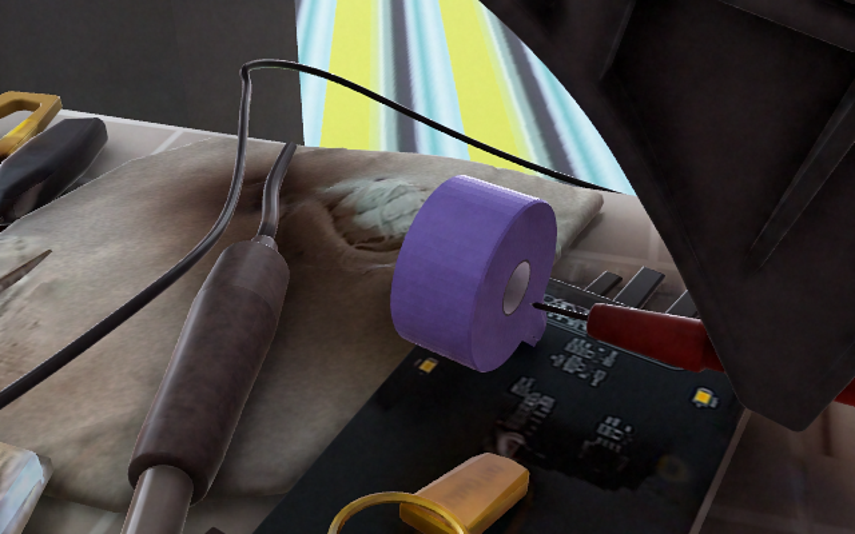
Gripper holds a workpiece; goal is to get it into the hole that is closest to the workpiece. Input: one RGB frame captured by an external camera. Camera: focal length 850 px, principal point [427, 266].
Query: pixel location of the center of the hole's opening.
[516, 287]
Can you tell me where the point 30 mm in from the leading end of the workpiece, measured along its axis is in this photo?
[673, 340]
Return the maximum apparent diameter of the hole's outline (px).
55 px
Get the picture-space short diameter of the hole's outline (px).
19 px
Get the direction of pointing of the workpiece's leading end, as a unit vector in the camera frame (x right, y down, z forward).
[-0.90, -0.22, 0.37]
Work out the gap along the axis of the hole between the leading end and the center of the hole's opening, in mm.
1.9 mm
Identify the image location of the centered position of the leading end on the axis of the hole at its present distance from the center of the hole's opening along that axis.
[525, 291]
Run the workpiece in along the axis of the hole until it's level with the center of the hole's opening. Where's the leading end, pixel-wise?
[521, 300]
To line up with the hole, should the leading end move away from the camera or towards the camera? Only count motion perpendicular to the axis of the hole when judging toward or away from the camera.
Towards
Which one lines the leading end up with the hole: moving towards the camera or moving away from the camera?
Towards
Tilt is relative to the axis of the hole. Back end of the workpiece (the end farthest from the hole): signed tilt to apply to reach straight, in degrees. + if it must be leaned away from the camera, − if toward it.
-4°
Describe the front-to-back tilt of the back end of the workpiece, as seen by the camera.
Leaning away from the camera
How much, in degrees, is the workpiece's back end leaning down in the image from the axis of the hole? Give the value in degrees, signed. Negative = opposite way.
-6
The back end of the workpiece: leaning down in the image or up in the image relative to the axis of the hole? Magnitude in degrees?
Up, 6°
